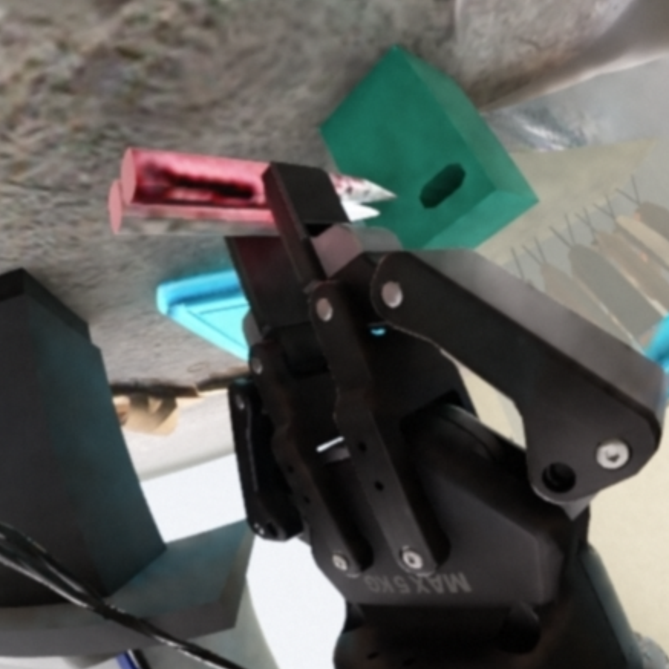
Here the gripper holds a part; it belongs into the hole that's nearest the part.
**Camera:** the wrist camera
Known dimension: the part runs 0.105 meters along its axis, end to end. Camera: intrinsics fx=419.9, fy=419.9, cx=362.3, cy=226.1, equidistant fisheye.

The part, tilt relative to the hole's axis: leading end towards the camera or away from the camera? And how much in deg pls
0 deg

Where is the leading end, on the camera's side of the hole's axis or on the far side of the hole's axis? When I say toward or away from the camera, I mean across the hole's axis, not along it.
Far side

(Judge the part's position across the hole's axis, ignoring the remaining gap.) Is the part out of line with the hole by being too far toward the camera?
No

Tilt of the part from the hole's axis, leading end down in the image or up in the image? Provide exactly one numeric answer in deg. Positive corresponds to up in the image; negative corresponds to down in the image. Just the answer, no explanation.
+1

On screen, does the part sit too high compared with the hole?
No

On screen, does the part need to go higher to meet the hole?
Yes

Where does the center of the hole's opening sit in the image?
(441, 186)

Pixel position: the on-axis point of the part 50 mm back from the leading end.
(291, 197)

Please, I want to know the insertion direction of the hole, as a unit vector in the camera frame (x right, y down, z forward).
[0.66, 0.02, 0.75]

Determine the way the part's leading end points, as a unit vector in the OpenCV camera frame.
[0.65, 0.01, 0.76]

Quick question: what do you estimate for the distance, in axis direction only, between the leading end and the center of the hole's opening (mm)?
3 mm

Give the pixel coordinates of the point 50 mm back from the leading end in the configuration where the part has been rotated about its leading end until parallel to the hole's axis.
(290, 195)

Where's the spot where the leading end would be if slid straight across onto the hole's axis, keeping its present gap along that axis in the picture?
(437, 185)

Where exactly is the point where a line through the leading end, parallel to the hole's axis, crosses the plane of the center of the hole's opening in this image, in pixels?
(392, 205)

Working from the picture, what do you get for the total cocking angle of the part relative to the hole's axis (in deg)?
1 deg
